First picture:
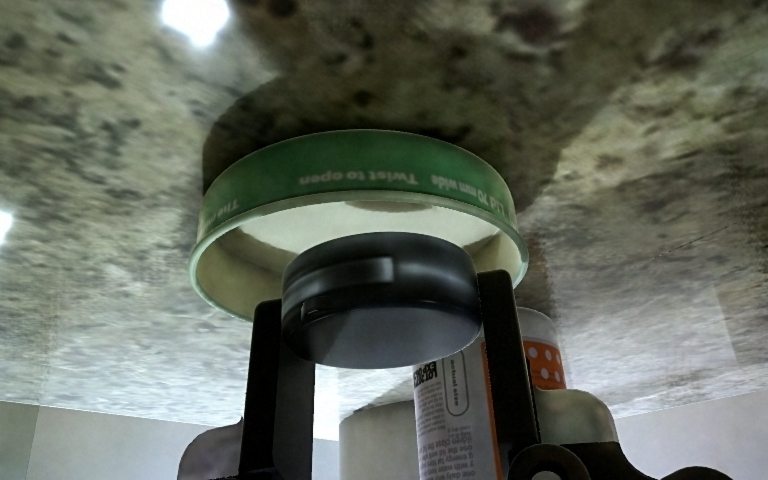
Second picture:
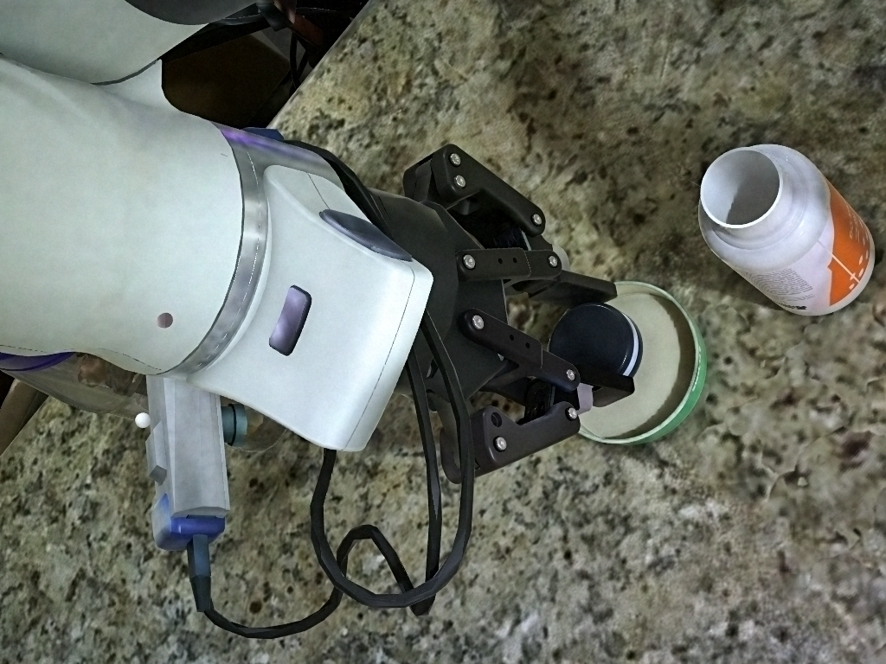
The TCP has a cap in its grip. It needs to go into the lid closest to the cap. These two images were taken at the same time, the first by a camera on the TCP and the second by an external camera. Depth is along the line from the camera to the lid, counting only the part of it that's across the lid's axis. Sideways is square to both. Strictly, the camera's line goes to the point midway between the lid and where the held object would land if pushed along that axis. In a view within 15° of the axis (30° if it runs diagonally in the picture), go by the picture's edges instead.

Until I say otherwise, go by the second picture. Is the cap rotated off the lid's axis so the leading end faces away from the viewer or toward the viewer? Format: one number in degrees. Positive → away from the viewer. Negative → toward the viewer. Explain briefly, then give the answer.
Leading end at (601, 352)
10 mm back along its center line: (592, 347)
If it were straight, that would be at (592, 347)
The difference has a component of 0.5 px away from the viewer
At about 2.03 px/mm, that's 0.5 / 2.03 = 0.2 mm
Its back end leans asin(0.2 / 10) = 1° that way, so its leading end points toward the viewer
So: -1
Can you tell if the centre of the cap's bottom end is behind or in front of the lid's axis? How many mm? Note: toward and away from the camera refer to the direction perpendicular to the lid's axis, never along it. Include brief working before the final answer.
The second picture: leading end at (601, 352), lid at (619, 360)
The first picture: leading end at (378, 276), lid at (360, 282)
Let g be the gap along the axis, d the offset away from the second picture's camera, and s the offset downward in the second picture
s ≈ 0.4 mm
In the second picture it looks 8.6 mm out along the axis: 0.44 g + 0.9 d = 8.6
In the first picture it looks -1.0 mm out along the axis: 0.92 g - 0.34 d - 0.19 s = -1.0
Solving: g = 2.1 mm, d = 8.5 mm
So: Behind, 8.5 mm
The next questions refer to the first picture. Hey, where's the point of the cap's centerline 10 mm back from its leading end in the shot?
(381, 321)
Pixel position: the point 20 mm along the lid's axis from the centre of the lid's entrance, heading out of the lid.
(363, 371)
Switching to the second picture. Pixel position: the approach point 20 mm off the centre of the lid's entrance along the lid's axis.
(601, 351)
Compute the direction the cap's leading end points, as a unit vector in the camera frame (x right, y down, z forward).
[0.51, 0.23, 0.83]
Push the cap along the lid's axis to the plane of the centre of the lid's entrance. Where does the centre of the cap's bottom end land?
(603, 353)
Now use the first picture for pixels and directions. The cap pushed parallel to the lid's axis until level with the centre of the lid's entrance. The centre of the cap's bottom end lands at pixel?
(378, 267)
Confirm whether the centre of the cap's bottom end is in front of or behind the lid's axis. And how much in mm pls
In front, 7.5 mm
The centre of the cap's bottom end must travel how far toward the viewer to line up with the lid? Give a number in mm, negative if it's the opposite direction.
-7.5
